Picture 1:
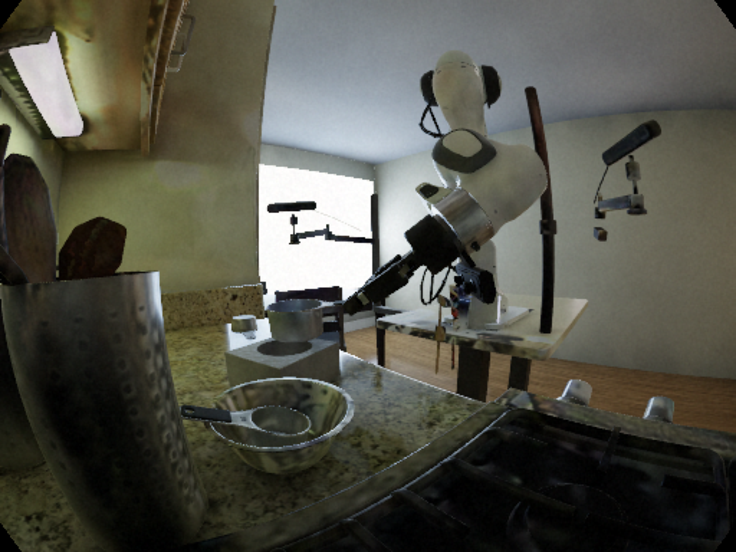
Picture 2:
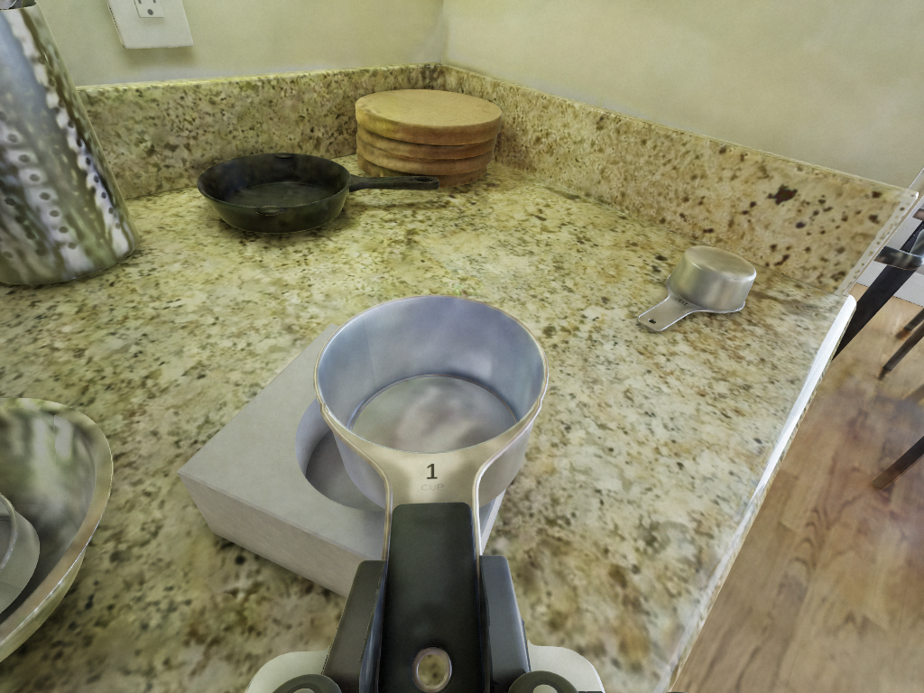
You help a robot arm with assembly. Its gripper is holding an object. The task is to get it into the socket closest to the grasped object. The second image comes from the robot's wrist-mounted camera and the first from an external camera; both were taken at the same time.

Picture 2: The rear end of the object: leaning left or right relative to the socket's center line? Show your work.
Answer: Leading end at (434, 436)
50 mm back along its center line: (432, 351)
If it were straight, that would be at (439, 352)
The difference has a component of 7.5 px left
At about 2.7 px/mm, that's 7.5 / 2.7 = 2.8 mm
Its rear end leans asin(2.8 / 50) = 3° that way, so its leading end points right
Final answer: left

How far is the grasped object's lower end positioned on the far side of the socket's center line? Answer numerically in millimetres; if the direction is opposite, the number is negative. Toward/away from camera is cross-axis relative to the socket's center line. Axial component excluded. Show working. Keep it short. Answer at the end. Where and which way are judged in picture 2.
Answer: Picture 2: leading end at (434, 436), socket at (386, 429)
Picture 1: leading end at (297, 334), socket at (284, 346)
Let g be the gap along the axis, d the offset away from picture 2's camera, and s the offset to the right in picture 2
s ≈ 22.0 mm
In picture 2 it looks -4.5 mm out along the axis: 0.62 g + 0.78 d - 0.06 s = -4.5
In picture 1 it looks 17.8 mm out along the axis: 0.96 g + 0.09 d + 0.28 s = 17.8
Solving: g = 13.5 mm, d = -14.8 mm
Final answer: -14.8
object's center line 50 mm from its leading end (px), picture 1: (294, 302)
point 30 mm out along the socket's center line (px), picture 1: (282, 327)
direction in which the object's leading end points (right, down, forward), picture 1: [0.04, 0.99, 0.13]
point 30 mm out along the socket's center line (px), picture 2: (384, 386)
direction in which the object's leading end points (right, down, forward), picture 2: [-0.02, 0.76, 0.65]
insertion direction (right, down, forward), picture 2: [-0.08, 0.75, 0.66]
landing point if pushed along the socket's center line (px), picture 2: (433, 454)
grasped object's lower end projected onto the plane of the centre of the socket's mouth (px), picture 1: (297, 342)
